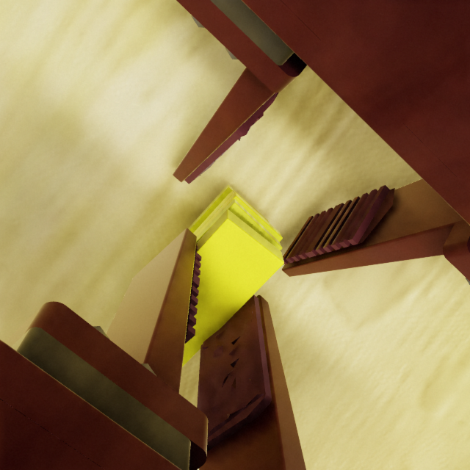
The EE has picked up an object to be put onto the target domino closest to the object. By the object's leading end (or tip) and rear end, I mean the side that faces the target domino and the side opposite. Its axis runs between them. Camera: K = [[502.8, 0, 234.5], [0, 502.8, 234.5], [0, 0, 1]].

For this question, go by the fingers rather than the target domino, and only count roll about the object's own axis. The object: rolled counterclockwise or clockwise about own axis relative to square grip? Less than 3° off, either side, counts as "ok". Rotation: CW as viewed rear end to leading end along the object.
counterclockwise
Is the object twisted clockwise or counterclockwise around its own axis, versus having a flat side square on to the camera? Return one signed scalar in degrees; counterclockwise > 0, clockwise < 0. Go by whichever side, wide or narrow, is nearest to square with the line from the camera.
-35.6
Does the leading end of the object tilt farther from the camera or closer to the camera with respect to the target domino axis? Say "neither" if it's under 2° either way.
closer
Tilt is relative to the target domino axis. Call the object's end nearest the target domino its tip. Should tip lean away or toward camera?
away
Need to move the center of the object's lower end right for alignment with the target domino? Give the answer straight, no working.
yes
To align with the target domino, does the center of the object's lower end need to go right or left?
right
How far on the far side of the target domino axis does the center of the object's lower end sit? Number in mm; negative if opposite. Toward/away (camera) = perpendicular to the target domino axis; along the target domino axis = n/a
+0.2
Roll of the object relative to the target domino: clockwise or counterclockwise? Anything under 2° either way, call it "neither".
counterclockwise
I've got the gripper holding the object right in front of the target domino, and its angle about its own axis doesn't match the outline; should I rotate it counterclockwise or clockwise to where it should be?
Rotate it 4.0° clockwise.
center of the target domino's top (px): [206, 278]
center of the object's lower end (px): [203, 285]
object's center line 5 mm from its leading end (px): [202, 294]
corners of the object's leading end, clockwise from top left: [227, 208], [281, 251], [182, 354], [128, 318]
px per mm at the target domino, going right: 3.3
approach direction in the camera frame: [-0.04, -0.23, 0.97]
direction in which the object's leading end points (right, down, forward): [-0.02, -0.39, 0.92]
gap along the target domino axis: 6.3 mm
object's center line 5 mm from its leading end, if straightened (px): [202, 291]
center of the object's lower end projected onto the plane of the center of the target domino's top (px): [203, 279]
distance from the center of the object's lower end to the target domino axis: 0.8 mm
